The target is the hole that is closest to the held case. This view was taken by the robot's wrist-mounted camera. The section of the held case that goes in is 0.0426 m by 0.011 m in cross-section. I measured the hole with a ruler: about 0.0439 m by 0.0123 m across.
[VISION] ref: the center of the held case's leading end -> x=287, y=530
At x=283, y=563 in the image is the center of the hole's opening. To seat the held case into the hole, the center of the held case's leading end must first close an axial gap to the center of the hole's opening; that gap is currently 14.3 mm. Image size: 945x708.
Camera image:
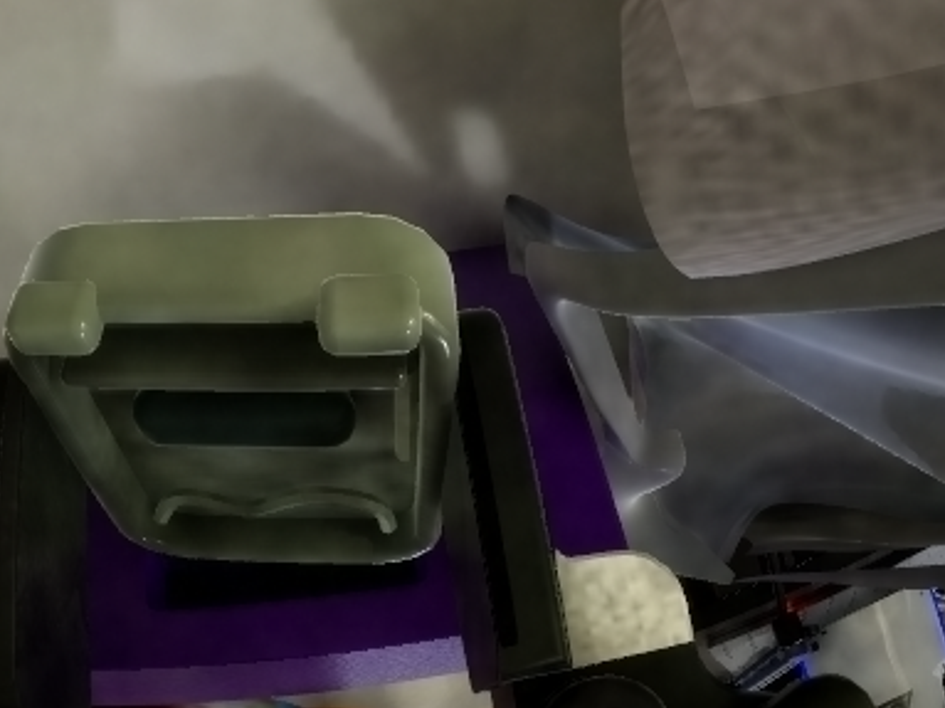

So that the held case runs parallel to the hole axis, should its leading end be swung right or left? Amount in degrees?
1° left
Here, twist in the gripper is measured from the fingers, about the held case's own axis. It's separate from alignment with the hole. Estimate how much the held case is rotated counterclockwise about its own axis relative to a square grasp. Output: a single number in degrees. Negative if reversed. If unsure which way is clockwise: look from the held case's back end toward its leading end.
-9
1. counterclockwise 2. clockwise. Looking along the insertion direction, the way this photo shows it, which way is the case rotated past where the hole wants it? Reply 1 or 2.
2
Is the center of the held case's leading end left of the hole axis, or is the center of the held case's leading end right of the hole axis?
Right
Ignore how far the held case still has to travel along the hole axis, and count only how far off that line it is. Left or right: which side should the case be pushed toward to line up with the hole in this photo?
left
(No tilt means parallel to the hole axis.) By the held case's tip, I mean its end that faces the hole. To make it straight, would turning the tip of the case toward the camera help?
No
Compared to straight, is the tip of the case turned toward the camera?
Yes
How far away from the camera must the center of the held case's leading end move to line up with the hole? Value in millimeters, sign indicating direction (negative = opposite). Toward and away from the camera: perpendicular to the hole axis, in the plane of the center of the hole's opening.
0.4
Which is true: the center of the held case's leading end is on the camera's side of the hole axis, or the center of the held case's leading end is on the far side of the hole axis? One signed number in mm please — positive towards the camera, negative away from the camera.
0.4
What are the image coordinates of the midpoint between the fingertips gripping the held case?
x=241, y=368
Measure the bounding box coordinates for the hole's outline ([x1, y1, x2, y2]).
[146, 510, 429, 611]
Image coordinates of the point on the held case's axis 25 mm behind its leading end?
x=264, y=441
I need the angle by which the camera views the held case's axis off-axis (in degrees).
25
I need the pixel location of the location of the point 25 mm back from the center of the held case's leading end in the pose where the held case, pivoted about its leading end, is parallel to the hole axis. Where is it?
x=269, y=450
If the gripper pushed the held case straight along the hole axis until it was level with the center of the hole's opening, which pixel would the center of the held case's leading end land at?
x=294, y=563
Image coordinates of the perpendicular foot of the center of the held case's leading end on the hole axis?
x=275, y=530
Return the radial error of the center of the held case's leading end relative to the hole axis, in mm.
1.6
